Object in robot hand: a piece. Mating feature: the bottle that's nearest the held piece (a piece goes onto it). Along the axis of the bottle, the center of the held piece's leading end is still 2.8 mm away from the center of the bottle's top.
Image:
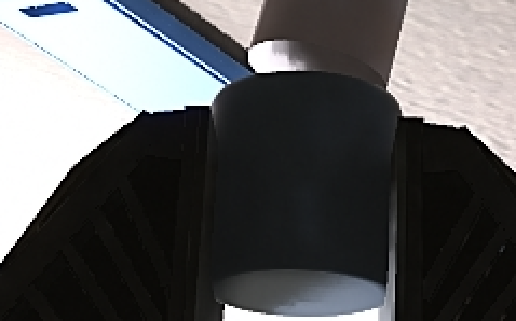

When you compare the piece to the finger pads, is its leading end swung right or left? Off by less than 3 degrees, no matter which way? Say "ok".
ok
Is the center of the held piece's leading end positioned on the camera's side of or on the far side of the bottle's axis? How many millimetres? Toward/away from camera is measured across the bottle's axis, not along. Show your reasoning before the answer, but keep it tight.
Leading end at (307, 102), bottle at (316, 73)
Gap along the axis ≈ 2.8 mm
Pushed straight on, it lands at (315, 70)
Its miss has a component of 2.6 px towards the camera
Scale that way ≈ 4.8 px/mm
Offset = 2.6 / 4.8 = 0.5 mm
Answer: 0.5 mm to the camera's side
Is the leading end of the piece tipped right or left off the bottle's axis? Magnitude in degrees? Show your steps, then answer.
Leading end at (307, 102)
10 mm back along its center line: (301, 227)
If it were straight, that would be at (274, 223)
The difference has a component of 26.4 px right
At about 13.22 px/mm, that's 26.4 / 13.22 = 2.0 mm
Its back end leans asin(2.0 / 10) = 12° that way, so its leading end points left
Answer: 12 degrees left
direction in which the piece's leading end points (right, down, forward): [0.03, -0.85, 0.53]
